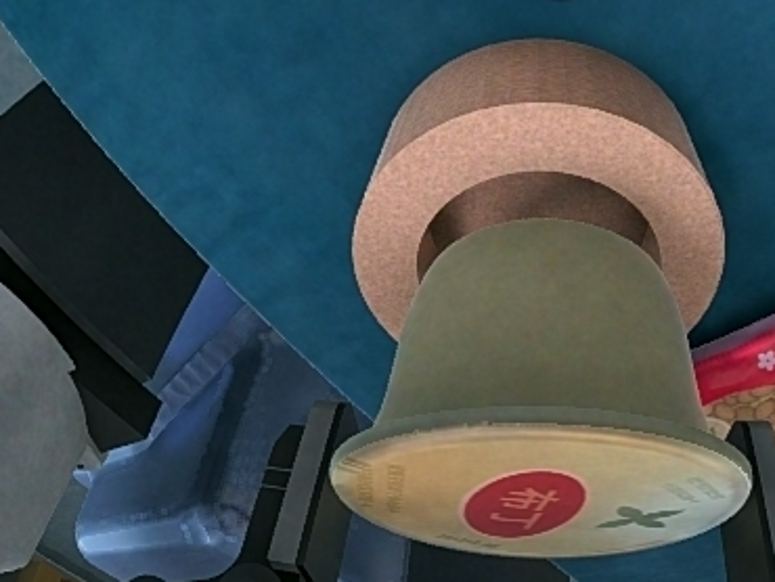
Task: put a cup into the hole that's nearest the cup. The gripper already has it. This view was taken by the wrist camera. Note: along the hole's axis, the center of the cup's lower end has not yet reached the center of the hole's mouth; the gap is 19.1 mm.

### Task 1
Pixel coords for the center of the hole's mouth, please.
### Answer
(539, 275)
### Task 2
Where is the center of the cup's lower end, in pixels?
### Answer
(545, 296)
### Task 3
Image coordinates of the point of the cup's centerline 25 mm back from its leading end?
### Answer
(543, 394)
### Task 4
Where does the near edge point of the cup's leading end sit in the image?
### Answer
(543, 212)
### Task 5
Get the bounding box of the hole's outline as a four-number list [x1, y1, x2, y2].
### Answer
[417, 170, 660, 357]
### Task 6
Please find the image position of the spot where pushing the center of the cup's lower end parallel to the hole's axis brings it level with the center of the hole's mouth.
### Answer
(544, 243)
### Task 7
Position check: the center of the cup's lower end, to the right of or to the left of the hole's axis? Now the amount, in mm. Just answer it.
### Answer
1.4 mm right
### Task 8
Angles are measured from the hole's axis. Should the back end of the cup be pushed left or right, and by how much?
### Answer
Right, 1.7°
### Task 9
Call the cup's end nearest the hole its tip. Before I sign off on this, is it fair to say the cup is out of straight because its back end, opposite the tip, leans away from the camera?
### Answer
Yes
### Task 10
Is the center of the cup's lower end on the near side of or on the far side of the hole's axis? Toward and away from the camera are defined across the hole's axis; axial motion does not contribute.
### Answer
near side
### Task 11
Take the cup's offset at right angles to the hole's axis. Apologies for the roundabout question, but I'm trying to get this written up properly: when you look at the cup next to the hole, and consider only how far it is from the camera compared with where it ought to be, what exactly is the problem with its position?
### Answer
It's too close to the camera
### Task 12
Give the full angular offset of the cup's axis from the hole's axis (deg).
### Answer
10.3
